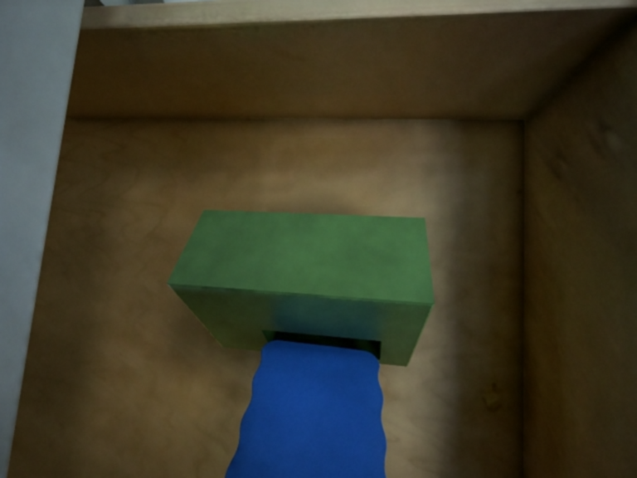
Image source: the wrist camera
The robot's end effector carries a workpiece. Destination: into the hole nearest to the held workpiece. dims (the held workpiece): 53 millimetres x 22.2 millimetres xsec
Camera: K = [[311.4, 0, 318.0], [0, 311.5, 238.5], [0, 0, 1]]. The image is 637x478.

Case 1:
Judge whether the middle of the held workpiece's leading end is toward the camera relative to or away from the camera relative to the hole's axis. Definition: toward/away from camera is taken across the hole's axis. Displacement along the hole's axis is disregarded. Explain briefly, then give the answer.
Leading end at x=320, y=359, hole at x=322, y=345
Gap along the axis ≈ 4.6 mm
Pushed straight in, it lands at x=321, y=349
Its miss has a component of 4.2 px away from the camera
Scale that way ≈ 0.75 px/mm
Offset = 4.2 / 0.75 = 5.6 mm
=> away

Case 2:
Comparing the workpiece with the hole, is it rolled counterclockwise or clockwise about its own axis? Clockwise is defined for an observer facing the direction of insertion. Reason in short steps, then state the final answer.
Across its leading end, its midline runs from x=271, y=352 to x=370, y=365
Matched to the hole, that would run from x=272, y=356 to x=370, y=362
So it's rolled about 7° clockwise
=> clockwise

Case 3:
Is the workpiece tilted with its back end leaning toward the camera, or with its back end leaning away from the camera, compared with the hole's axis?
toward
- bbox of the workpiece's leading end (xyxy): [271, 337, 374, 379]
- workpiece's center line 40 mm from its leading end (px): x=310, y=454
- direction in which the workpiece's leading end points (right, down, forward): [0.10, -0.55, 0.83]
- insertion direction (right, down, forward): [0.13, -0.77, 0.62]
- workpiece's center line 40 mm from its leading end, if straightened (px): x=307, y=462
